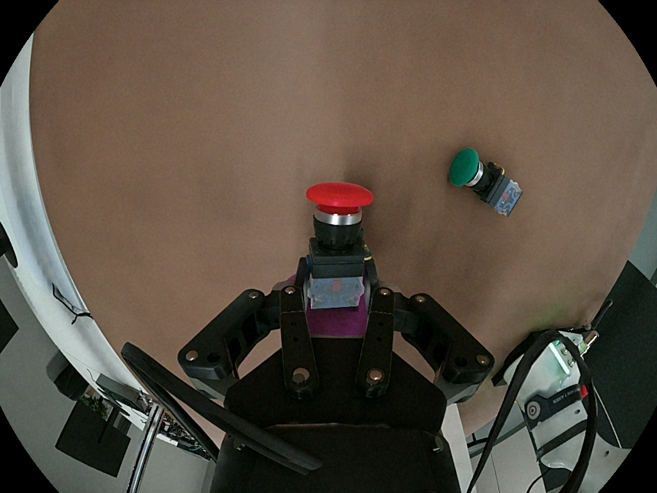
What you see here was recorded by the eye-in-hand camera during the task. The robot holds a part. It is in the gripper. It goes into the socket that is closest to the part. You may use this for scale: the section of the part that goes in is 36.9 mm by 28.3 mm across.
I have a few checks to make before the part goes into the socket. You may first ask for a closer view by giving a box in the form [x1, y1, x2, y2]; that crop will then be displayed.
[120, 110, 420, 410]
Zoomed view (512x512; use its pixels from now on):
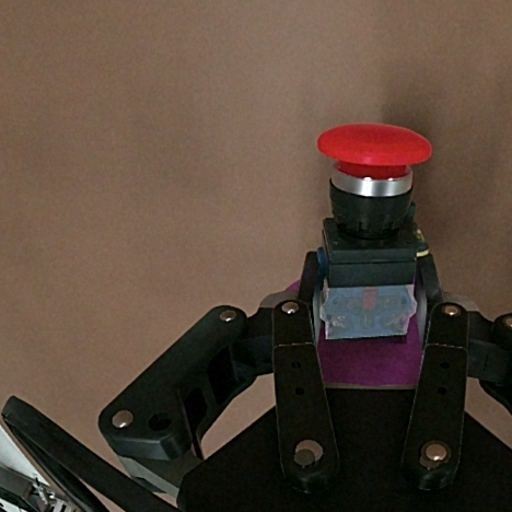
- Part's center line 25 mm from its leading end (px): (364, 269)
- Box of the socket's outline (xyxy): [328, 300, 407, 344]
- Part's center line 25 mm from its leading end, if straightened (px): (364, 272)
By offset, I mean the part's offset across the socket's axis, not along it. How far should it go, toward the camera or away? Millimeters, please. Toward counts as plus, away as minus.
-33.0 mm
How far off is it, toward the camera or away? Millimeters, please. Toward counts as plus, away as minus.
+33.0 mm
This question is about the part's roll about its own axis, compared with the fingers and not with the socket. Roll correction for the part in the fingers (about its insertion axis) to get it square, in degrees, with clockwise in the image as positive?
11°
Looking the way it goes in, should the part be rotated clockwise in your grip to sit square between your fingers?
Yes
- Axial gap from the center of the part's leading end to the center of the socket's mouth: 30.0 mm
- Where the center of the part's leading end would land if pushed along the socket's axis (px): (355, 367)
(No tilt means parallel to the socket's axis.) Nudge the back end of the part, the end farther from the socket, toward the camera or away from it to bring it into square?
Toward the camera
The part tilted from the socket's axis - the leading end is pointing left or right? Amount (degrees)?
1° right
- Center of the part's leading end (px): (360, 320)
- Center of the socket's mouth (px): (368, 321)
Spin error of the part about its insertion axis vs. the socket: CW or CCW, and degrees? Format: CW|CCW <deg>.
CCW 11
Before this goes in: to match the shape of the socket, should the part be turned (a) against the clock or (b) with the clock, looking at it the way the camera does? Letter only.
b
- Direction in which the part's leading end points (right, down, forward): [-0.06, 0.89, 0.44]
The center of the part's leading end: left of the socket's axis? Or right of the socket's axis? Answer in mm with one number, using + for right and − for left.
-3.9
